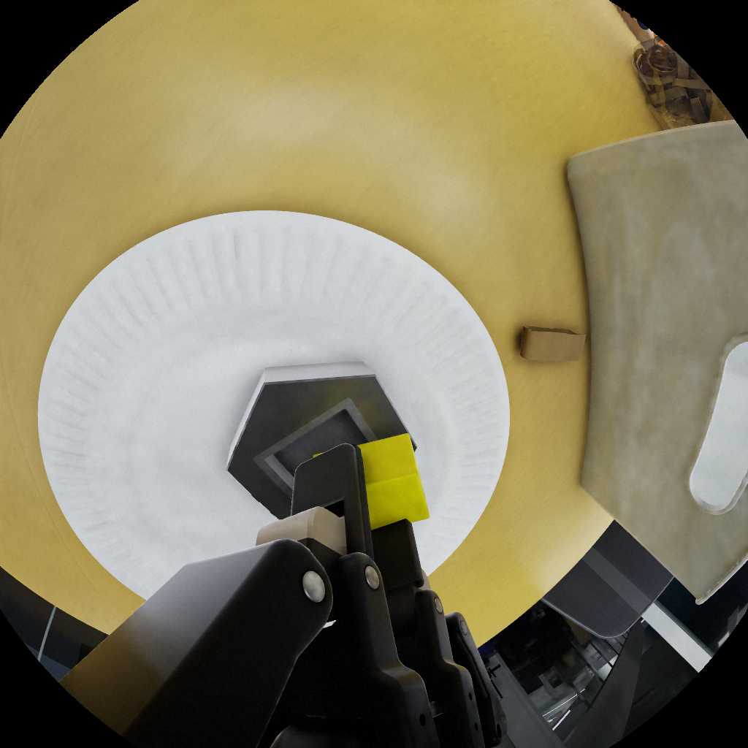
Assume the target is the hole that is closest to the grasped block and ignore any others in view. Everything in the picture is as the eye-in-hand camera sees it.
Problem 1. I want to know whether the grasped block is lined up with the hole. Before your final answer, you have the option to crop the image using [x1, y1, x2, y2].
[220, 290, 510, 580]
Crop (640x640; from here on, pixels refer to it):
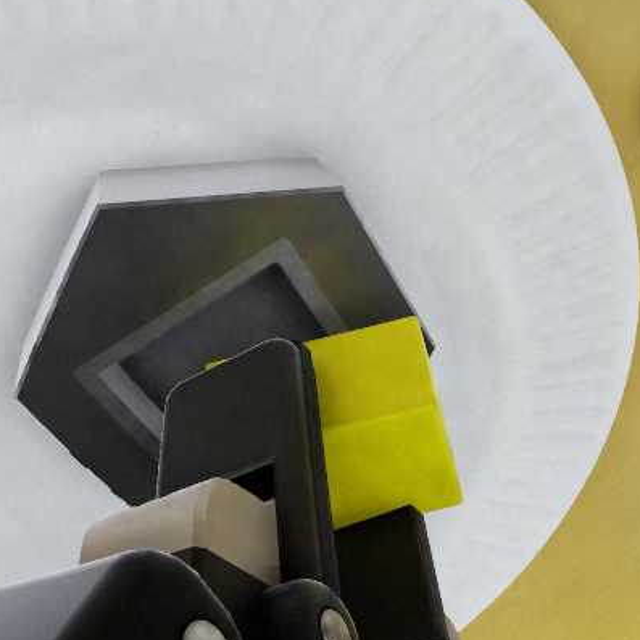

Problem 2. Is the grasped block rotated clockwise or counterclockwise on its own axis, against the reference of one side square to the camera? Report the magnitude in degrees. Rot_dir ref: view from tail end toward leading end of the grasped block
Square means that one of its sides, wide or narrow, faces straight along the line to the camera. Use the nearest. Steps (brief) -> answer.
Across its leading end, its midline runs from (236, 414) to (432, 371)
Square to the camera, that would run from (230, 400) to (433, 386)
So it's rolled about 13° counterclockwise
Final answer: counterclockwise, 13 deg

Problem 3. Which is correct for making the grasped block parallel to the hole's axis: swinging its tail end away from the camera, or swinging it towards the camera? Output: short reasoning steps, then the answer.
If it were straight, the grasped block would be seen about 40° from end-on
It's seen about 49° from end-on
Its tail end leans 49 - 40 = 9° away from the camera, so its leading end points towards the camera
Final answer: towards

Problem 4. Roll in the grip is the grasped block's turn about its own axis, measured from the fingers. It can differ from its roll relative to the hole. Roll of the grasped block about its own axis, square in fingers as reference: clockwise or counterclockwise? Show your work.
Across its leading end, its midline runs from (236, 414) to (432, 371)
Square in the fingers, that would run from (248, 428) to (424, 354)
So it's rolled about 15° clockwise
Final answer: clockwise

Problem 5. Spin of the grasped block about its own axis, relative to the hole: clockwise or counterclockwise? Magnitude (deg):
clockwise, 11 deg

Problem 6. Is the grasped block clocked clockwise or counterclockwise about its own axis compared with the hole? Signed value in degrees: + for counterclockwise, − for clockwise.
-11

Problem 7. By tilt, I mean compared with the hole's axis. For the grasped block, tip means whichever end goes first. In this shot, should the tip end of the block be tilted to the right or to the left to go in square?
It should be tilted to the left.

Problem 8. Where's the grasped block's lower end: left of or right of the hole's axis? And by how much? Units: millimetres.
right, 14.0 mm

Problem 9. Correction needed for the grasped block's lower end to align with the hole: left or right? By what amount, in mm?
left, 14.0 mm

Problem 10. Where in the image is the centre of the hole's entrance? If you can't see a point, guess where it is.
(232, 379)

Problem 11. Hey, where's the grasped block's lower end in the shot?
(332, 394)

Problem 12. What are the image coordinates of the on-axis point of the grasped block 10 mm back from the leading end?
(335, 445)

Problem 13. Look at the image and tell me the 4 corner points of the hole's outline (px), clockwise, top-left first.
(96, 373), (276, 260), (358, 379), (197, 477)

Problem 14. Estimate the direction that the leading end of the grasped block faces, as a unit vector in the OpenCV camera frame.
[-0.06, -0.52, 0.85]

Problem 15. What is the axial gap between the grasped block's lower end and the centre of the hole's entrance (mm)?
10.7 mm

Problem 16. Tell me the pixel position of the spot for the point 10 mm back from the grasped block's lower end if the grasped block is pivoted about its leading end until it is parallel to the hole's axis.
(351, 433)

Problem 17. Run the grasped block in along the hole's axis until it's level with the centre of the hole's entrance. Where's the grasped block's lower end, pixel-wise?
(314, 359)

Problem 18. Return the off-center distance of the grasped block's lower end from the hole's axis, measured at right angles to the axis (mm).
14.2 mm
